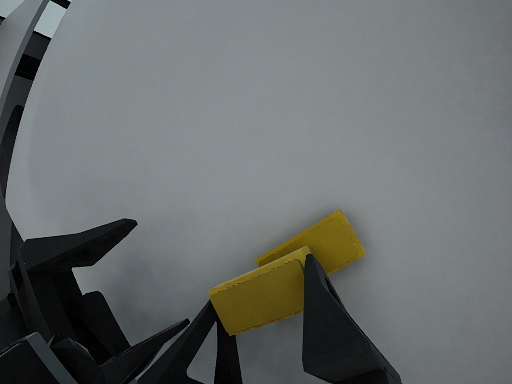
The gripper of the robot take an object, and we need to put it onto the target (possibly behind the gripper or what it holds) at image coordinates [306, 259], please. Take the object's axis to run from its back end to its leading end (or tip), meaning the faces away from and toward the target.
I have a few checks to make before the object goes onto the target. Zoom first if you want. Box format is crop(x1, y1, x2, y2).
crop(170, 164, 390, 384)
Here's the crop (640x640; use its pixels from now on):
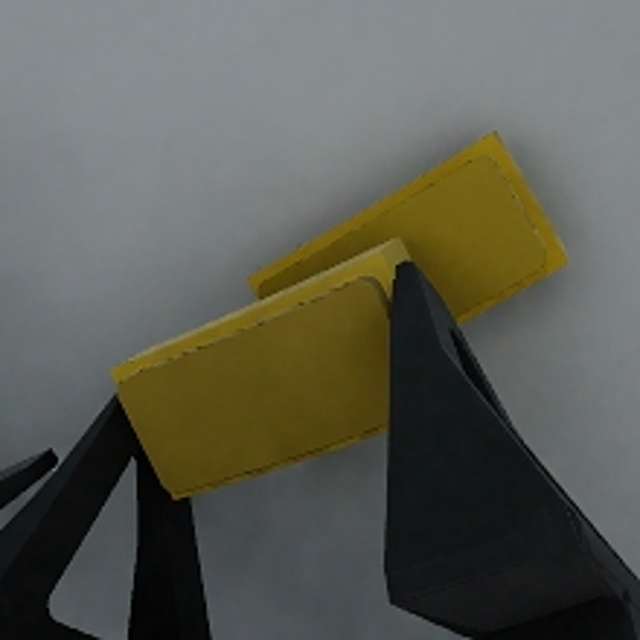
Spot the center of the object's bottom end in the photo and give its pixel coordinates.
(298, 362)
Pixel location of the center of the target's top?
(396, 278)
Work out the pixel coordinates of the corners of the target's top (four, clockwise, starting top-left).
(250, 286), (487, 147), (555, 263), (310, 393)
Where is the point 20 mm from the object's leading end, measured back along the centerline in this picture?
(267, 392)
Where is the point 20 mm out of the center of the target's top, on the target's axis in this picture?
(376, 299)
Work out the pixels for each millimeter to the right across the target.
4.8
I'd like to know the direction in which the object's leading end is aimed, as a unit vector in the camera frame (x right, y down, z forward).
[0.36, 0.05, 0.93]
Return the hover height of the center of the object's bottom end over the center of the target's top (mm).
2.4 mm
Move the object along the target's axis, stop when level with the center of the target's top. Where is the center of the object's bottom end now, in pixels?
(302, 359)
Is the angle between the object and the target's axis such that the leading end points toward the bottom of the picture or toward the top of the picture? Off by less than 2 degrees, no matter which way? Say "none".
none
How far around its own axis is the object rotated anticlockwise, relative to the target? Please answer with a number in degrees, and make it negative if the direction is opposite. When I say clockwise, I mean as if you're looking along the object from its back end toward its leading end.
-4
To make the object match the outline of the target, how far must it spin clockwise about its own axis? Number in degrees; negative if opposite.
-4
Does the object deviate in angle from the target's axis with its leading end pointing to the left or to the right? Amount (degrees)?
0 degrees
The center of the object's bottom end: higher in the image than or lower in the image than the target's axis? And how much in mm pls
lower, 19.3 mm
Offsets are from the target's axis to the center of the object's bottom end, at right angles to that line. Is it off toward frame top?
No
